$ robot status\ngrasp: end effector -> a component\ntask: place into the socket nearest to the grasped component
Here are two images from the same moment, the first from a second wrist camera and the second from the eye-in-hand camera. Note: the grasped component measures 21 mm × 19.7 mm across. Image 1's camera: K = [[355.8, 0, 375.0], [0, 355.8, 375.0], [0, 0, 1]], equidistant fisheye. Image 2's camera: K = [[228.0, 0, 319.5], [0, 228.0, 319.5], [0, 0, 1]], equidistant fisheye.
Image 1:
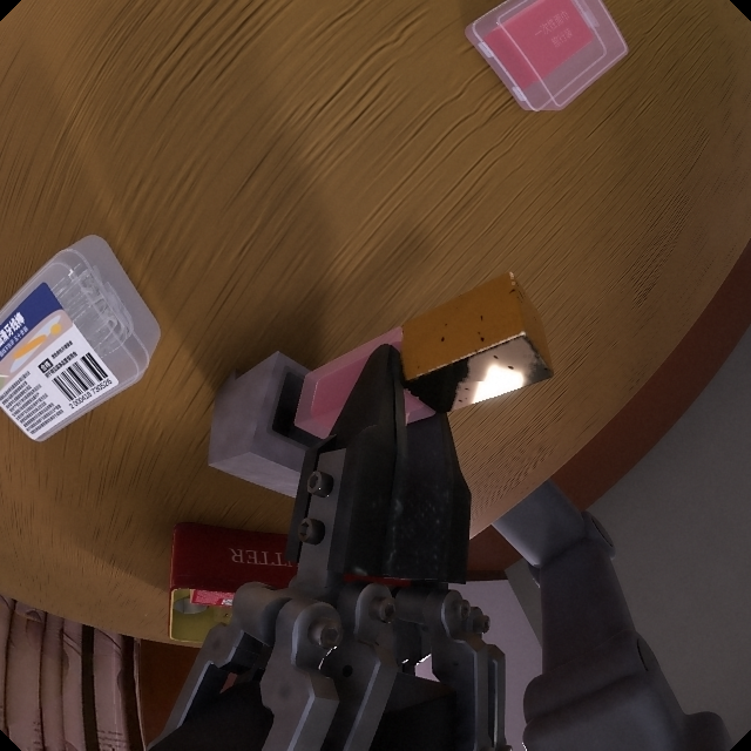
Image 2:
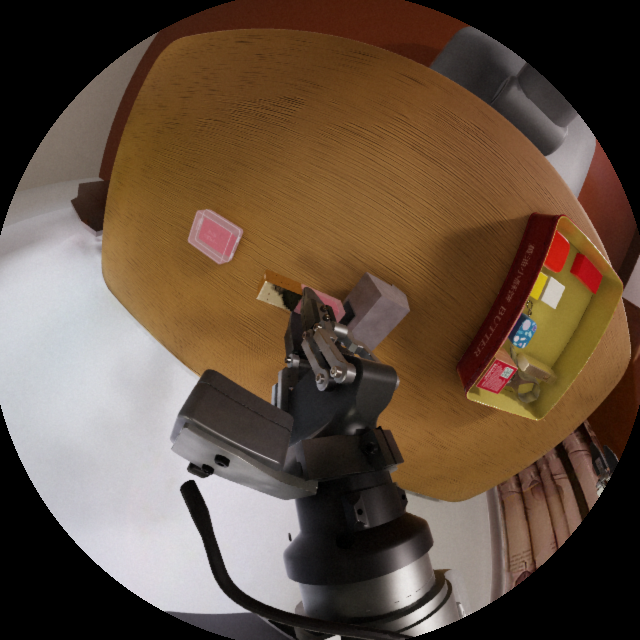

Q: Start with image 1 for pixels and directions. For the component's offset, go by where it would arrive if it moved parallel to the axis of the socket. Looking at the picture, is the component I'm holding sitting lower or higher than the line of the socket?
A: lower
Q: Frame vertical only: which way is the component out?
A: Toward the bottom
